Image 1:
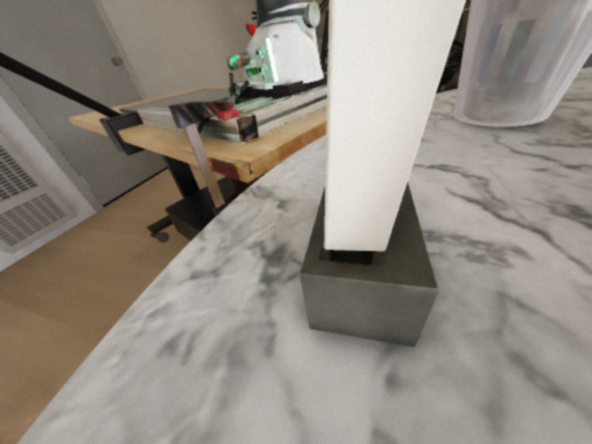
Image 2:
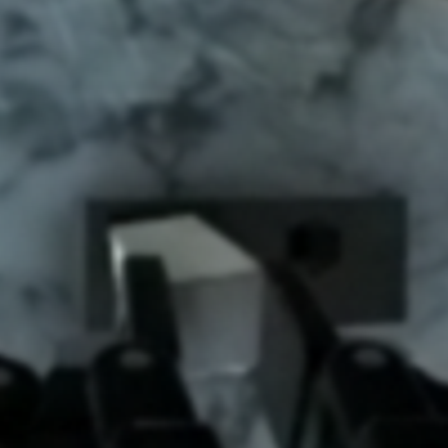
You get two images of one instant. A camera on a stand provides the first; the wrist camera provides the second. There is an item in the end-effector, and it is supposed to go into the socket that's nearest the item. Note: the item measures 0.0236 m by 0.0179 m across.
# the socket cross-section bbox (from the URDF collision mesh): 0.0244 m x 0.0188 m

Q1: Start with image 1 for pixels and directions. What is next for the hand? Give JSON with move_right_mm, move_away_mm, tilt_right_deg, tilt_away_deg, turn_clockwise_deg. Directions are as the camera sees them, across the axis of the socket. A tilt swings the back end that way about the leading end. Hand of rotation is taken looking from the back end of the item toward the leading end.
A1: {"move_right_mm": -0.4, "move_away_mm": 0.1, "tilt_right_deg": -4, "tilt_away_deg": 6, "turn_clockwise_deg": 7}
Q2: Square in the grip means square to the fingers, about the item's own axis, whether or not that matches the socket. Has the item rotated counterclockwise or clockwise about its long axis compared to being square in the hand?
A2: counterclockwise
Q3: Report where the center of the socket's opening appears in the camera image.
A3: (350, 236)
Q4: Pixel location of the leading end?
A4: (351, 223)
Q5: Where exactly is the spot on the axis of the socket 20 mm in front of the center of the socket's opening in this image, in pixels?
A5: (351, 187)
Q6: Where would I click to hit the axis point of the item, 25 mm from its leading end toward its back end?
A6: (360, 155)
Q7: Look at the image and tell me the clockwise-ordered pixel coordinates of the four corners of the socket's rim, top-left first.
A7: (327, 215), (377, 217), (379, 265), (318, 260)
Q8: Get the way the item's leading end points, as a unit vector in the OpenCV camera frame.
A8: [0.08, 0.71, 0.70]
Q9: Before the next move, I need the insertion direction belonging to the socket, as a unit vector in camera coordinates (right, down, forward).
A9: [0.13, 0.78, 0.61]
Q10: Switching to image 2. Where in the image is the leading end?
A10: (155, 252)
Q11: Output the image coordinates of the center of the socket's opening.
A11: (151, 250)
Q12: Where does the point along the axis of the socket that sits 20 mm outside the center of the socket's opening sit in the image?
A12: (167, 254)
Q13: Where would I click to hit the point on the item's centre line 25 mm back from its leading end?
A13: (165, 266)
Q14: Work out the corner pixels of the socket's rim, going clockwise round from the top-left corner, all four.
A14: (108, 216), (194, 215), (194, 282), (108, 284)
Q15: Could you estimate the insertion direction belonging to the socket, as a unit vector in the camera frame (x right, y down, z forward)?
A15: [-0.07, 0.07, 1.00]
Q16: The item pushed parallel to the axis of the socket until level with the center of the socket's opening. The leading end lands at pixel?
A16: (151, 251)
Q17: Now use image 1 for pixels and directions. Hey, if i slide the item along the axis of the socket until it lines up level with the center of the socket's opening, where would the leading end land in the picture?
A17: (351, 237)
